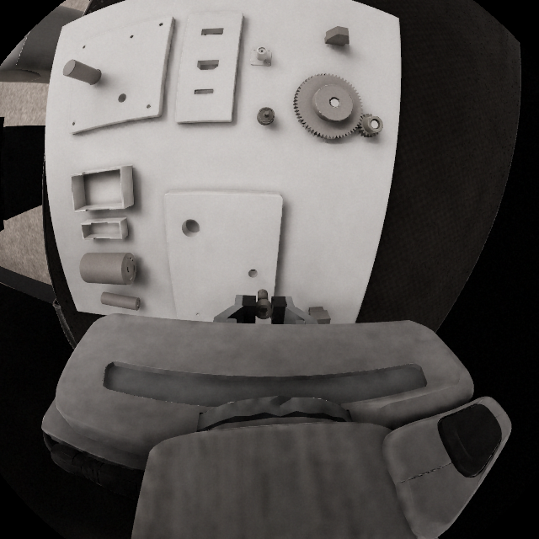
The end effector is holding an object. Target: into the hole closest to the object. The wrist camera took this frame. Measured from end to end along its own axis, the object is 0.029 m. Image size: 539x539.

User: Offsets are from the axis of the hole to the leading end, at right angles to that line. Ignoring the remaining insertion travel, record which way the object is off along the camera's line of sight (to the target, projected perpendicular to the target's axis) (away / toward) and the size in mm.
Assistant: Toward, 2.5 mm
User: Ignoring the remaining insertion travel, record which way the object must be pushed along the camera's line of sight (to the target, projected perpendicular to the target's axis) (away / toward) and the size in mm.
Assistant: Away, 2.5 mm
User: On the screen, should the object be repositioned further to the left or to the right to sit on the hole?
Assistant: It should be repositioned further to the left.
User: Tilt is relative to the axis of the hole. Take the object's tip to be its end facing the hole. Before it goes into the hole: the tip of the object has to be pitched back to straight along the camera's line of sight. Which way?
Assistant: Toward the lens
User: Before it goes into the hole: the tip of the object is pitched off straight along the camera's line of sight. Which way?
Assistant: Away from the lens
